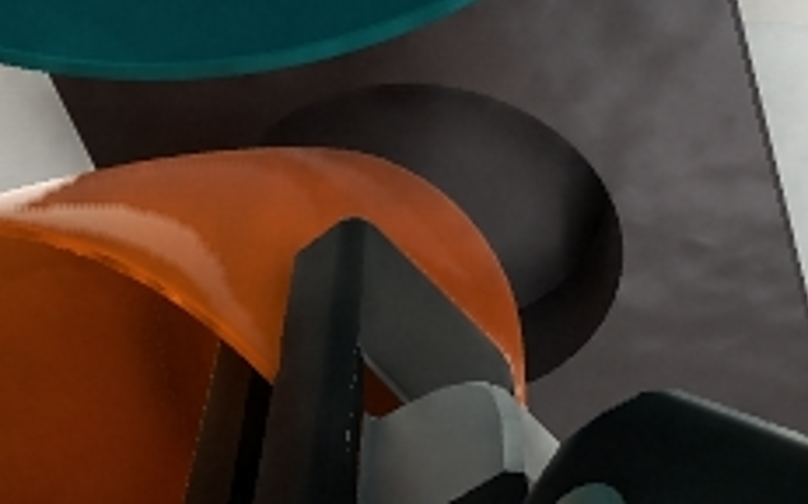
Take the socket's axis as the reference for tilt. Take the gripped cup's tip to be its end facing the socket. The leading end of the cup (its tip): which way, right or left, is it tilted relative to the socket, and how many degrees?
Right, 18.0°

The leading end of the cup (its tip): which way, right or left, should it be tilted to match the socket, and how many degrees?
Left, 18.0°

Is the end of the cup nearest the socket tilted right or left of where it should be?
right

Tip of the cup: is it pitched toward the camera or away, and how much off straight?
Away, 19.4°

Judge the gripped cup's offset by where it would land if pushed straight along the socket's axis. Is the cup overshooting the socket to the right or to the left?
left

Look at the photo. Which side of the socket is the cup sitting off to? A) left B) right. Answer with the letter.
A

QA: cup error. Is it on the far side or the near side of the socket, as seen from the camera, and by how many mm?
Far side, 4.1 mm

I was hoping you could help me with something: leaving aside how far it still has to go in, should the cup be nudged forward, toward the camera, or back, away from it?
forward
